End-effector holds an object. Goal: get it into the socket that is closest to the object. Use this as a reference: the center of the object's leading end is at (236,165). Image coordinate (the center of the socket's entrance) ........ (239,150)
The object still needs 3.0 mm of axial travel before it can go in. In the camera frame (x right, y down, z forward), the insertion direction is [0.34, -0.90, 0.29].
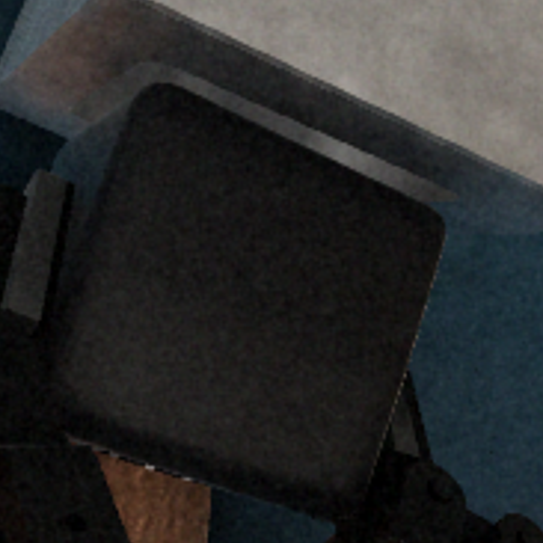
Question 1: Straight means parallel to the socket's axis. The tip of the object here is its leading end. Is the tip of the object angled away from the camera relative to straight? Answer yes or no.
yes

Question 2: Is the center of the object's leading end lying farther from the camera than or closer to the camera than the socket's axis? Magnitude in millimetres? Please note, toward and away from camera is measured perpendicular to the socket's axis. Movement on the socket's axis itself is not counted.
Can't tell exactly from this view: somewhere between 5.0 mm closer and 6.0 mm farther. I'd look again from closer, or from another side.

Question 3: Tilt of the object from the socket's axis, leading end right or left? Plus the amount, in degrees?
Left, 1°
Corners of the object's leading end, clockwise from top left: (62,133), (161,69), (451,201), (284,228)
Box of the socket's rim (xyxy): [57, 55, 470, 209]
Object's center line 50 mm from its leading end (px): (148,423)
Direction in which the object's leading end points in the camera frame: [0.32, -0.88, 0.36]
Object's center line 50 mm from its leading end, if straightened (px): (144,420)
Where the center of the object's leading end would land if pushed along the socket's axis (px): (241,151)
